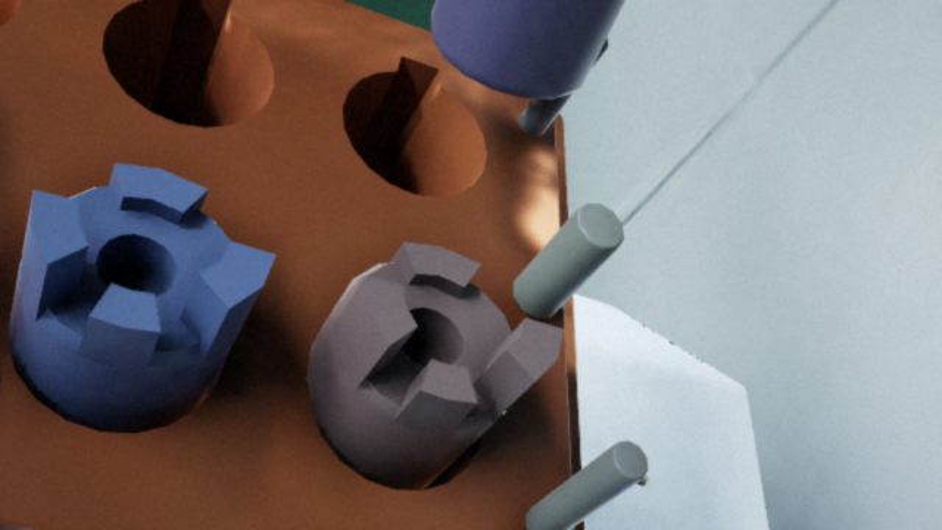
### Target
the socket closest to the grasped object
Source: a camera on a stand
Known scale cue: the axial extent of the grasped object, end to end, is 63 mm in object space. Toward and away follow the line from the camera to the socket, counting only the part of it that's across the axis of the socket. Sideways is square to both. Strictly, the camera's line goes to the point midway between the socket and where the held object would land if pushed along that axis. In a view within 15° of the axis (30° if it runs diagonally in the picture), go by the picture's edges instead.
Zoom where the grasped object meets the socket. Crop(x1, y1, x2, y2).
crop(170, 0, 560, 390)
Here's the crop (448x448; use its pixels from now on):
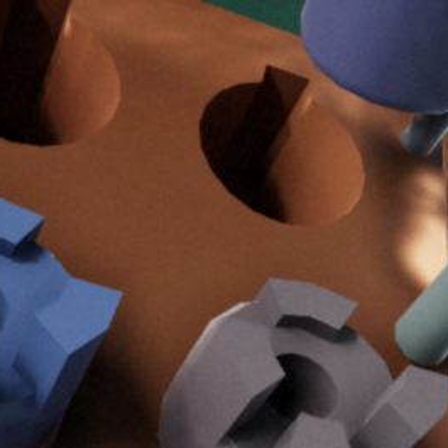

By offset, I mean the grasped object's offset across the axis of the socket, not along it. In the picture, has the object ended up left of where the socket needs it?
No

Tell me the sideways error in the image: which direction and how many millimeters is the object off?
Right, 6.8 mm

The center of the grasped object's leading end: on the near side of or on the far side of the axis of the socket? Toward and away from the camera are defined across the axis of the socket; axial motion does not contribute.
Far side

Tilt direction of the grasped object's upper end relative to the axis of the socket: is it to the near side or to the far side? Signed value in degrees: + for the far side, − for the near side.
8

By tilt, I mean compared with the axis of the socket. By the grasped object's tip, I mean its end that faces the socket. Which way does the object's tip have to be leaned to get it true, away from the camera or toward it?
Away

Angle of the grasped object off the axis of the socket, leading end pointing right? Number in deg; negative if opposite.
8
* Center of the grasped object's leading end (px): (387, 60)
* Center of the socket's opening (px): (284, 142)
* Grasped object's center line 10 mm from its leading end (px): (411, 4)
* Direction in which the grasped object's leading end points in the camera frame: [-0.34, 0.69, 0.64]
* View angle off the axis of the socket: 47 degrees
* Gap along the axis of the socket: 20.9 mm
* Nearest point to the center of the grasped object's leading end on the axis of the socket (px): (337, 54)
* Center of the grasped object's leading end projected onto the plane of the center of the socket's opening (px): (331, 145)
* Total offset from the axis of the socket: 8.8 mm
